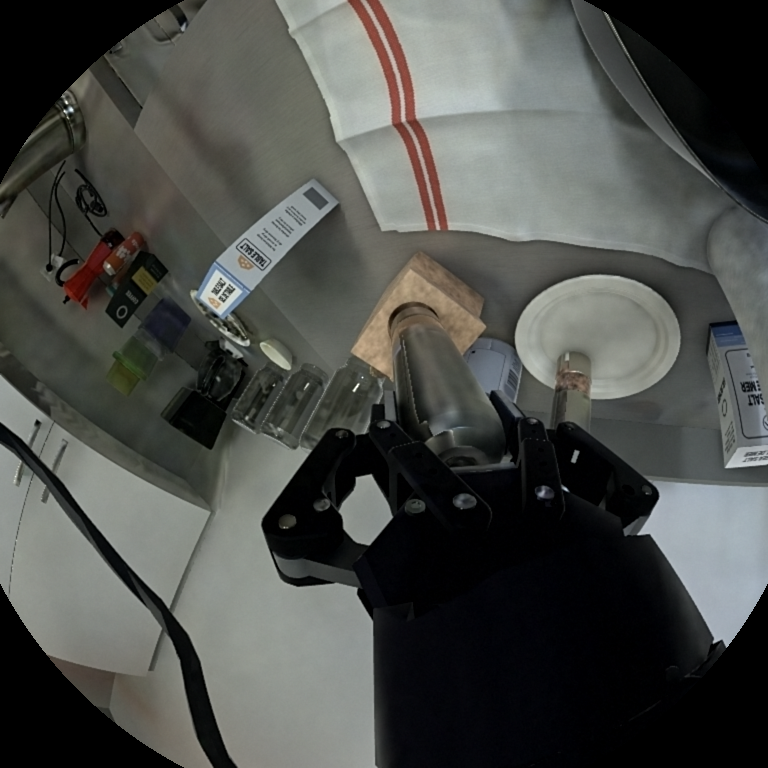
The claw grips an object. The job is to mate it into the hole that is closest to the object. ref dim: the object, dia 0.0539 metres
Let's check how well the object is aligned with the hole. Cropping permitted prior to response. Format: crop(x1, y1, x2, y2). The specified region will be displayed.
crop(290, 230, 510, 450)
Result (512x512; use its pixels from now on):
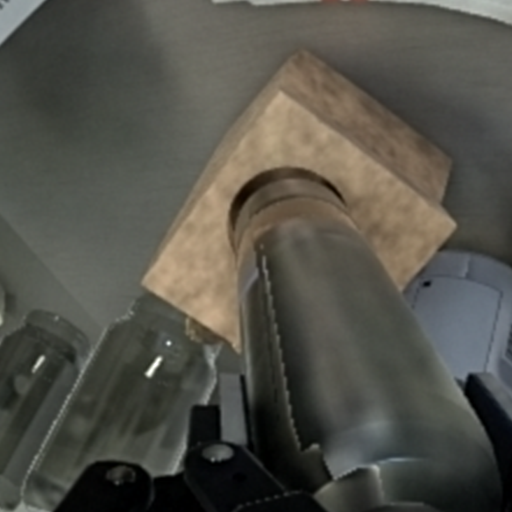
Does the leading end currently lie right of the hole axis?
Yes
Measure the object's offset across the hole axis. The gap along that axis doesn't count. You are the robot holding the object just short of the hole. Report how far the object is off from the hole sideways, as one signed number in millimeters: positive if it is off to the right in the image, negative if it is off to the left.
+2 mm
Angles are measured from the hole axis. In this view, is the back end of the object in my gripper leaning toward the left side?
No
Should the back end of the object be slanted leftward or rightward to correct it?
It should be slanted leftward.
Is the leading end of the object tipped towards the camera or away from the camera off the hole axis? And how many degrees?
2° away
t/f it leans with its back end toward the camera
true
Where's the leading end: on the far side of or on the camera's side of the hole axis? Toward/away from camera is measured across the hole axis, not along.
Far side
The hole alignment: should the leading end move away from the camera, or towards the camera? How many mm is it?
3 mm towards
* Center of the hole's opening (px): (288, 226)
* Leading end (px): (293, 235)
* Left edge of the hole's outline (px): (226, 230)
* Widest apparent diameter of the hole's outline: 124 px
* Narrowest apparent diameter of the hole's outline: 117 px
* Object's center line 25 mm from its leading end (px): (298, 251)
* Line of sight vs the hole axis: 18°
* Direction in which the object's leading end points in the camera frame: [0.00, -0.45, 0.89]
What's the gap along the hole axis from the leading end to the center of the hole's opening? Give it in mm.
Can't tell exactly from this far: roughly 0 to 20 mm. A closer look would settle it.
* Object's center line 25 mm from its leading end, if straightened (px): (294, 253)
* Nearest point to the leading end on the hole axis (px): (288, 228)
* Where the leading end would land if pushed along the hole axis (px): (293, 233)
